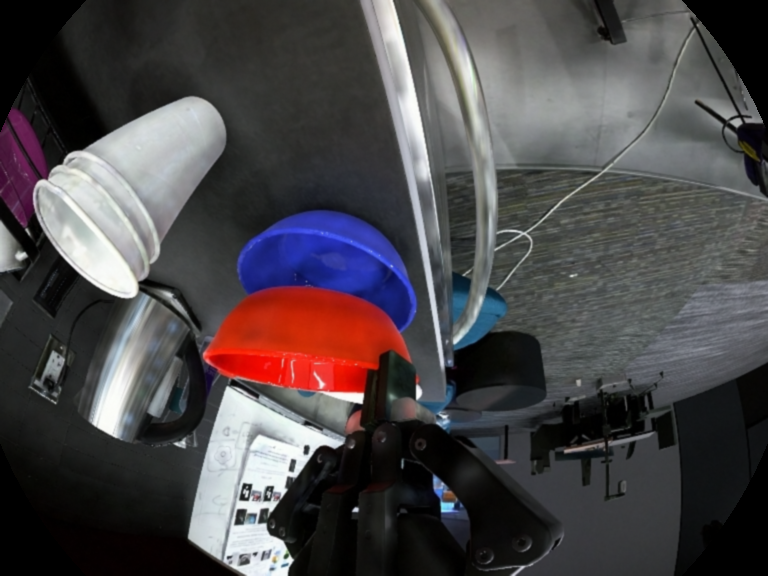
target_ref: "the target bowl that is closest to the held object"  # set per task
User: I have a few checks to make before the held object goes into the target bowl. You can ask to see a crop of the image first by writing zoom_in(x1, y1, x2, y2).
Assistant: zoom_in(170, 80, 480, 390)
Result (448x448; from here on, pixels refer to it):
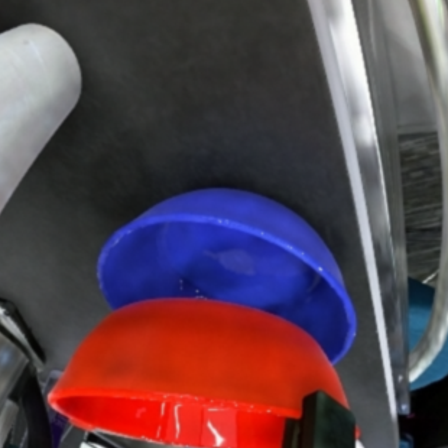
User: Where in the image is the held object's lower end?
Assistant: [211, 343]
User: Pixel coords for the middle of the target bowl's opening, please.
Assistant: [219, 318]
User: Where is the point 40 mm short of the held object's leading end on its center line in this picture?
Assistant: [202, 424]
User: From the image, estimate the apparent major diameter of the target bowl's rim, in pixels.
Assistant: 255 px
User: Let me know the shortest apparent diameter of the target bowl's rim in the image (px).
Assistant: 140 px
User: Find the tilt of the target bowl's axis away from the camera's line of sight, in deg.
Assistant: 58.9°
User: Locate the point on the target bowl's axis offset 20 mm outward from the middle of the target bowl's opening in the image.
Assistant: [209, 351]
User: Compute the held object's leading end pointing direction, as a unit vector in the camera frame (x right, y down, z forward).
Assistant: [0.02, -0.89, 0.45]
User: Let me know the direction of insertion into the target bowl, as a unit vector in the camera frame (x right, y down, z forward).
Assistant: [0.14, -0.79, 0.60]
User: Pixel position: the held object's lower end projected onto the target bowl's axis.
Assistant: [210, 349]
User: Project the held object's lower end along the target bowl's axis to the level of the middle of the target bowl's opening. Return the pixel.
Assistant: [220, 312]
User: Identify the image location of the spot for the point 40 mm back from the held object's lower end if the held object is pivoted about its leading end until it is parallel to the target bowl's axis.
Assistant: [188, 419]
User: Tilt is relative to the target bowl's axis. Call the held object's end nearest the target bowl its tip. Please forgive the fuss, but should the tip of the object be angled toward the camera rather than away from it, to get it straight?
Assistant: No
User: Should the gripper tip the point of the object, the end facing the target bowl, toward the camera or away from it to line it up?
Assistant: Away from it
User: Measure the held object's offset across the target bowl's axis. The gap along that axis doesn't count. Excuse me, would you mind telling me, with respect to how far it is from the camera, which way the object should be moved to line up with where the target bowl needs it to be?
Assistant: Farther from the camera
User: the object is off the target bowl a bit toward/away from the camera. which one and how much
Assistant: toward, 6.3 mm
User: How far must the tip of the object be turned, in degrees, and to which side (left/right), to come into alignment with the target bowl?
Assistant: 9.7 degrees, right
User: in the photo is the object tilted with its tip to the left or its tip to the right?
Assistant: left
